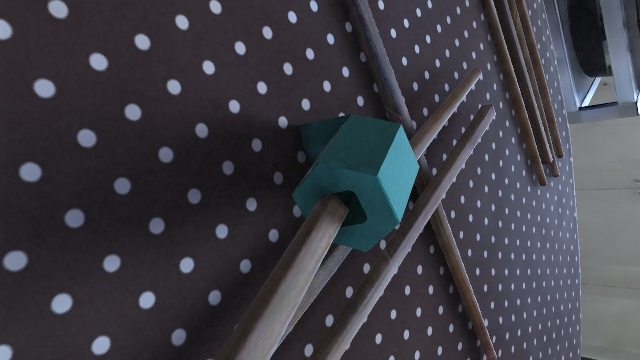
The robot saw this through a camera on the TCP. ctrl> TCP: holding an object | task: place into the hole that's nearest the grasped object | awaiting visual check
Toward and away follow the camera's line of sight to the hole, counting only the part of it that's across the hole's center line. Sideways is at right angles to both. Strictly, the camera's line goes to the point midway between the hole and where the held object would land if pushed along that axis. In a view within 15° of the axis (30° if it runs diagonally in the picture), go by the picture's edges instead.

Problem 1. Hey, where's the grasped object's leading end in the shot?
[333, 205]

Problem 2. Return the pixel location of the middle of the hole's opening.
[343, 209]

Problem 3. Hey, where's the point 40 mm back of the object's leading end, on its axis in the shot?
[260, 329]

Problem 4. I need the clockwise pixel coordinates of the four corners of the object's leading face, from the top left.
[315, 201], [334, 190], [351, 210], [332, 220]

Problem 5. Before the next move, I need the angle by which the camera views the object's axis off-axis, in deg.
37°

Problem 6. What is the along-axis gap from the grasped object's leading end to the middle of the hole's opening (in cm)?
0.03 cm

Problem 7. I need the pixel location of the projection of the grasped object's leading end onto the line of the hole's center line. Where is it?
[343, 210]

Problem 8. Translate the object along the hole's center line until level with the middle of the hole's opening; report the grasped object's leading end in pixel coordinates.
[333, 205]

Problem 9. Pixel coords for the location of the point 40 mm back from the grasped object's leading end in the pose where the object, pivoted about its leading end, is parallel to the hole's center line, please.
[258, 340]

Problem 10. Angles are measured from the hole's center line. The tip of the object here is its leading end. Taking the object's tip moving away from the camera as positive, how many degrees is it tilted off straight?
4°

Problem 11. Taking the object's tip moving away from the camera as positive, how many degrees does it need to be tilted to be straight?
-4°

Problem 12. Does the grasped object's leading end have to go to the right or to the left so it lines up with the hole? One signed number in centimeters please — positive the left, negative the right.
-0.26

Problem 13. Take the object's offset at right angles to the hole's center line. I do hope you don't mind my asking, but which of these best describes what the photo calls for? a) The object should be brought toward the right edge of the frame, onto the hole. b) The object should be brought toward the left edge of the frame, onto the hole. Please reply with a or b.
a

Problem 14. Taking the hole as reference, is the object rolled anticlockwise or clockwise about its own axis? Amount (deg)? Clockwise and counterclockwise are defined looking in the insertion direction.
Anticlockwise, 16°
